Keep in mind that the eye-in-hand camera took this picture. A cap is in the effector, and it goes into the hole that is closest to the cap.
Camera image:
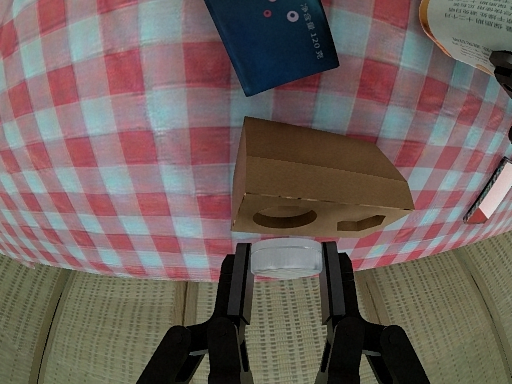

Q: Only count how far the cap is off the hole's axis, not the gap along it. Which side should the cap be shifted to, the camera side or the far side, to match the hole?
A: The far side, 14.0 mm.
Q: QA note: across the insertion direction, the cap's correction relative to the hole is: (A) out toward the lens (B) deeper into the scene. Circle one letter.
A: B
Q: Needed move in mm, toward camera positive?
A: -14.0 mm
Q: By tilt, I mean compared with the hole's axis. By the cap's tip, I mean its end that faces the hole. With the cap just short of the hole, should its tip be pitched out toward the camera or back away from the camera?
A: Out toward the camera
